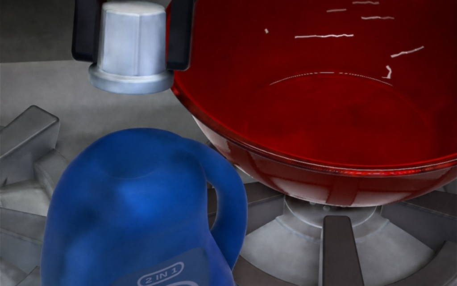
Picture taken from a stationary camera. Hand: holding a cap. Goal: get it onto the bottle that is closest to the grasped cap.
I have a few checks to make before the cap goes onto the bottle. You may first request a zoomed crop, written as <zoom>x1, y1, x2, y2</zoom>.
<zoom>0, 0, 260, 260</zoom>
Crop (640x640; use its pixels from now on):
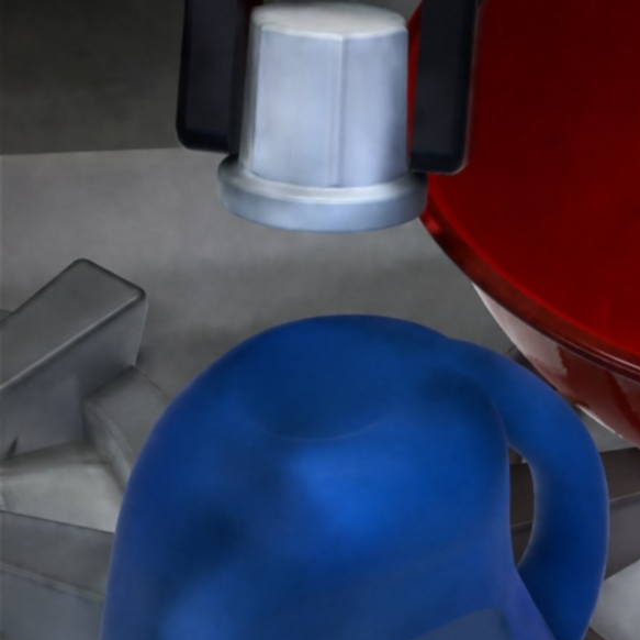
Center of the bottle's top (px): [320, 377]
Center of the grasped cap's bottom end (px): [322, 203]
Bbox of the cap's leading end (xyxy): [217, 173, 426, 235]
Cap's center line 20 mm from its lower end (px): [327, 46]
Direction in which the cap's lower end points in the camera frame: [-0.07, 0.94, 0.35]
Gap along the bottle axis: 24.7 mm
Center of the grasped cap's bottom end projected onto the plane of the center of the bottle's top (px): [329, 350]
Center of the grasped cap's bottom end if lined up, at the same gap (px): [312, 229]
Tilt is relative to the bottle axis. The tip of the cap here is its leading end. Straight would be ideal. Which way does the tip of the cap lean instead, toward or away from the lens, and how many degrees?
Toward the lens, 21°
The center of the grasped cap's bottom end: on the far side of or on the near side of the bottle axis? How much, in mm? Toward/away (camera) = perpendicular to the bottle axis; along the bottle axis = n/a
Far side, 5.1 mm
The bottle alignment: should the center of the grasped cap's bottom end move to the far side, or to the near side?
Near side
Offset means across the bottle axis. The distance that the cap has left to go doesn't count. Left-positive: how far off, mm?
-1.4 mm
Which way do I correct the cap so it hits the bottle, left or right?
left
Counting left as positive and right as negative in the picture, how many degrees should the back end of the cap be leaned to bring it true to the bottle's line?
5°
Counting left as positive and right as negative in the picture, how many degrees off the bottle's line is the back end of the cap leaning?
-5°
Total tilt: 21°
